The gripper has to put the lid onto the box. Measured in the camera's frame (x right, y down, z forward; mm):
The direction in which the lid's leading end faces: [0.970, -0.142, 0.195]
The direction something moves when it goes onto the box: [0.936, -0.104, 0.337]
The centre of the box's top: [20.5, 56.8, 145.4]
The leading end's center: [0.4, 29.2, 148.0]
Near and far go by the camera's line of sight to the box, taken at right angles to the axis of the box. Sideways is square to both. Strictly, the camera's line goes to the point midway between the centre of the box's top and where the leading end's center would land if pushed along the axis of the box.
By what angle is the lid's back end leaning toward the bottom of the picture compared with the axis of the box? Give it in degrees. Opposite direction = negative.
-1
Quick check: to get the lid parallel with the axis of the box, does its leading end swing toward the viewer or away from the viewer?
away
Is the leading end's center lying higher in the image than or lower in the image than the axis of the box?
higher
